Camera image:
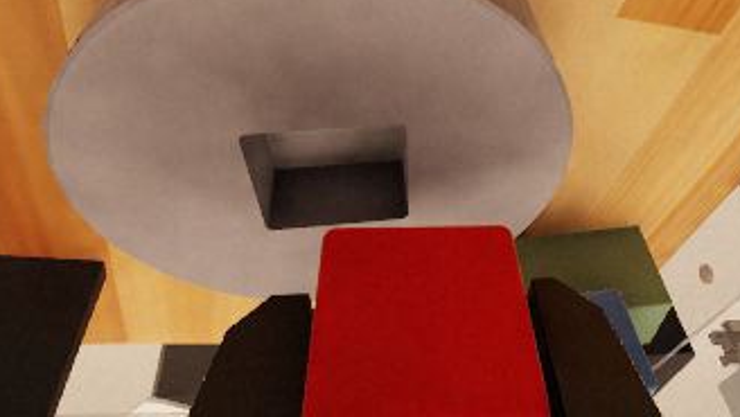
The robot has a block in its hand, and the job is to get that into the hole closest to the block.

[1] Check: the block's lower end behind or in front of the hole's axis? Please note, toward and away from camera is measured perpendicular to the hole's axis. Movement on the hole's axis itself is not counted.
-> in front
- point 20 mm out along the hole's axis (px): (329, 270)
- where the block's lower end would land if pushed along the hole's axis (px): (405, 172)
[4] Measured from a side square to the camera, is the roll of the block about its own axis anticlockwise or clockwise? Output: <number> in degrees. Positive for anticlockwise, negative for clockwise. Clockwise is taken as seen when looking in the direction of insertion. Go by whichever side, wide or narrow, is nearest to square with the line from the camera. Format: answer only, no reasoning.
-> -3
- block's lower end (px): (416, 273)
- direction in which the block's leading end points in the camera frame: [-0.07, -0.65, 0.76]
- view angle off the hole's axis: 51 degrees
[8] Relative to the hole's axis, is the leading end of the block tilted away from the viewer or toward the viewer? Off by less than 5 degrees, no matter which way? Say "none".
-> none
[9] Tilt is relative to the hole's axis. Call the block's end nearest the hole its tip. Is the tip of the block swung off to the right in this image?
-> Yes.
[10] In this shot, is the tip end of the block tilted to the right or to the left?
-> It's tilted to the right.
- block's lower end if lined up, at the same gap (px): (328, 285)
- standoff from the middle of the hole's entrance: 0.0229 m
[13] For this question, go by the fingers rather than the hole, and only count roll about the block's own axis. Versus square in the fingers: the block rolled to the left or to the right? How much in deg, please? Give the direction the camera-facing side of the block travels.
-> 2 degrees right
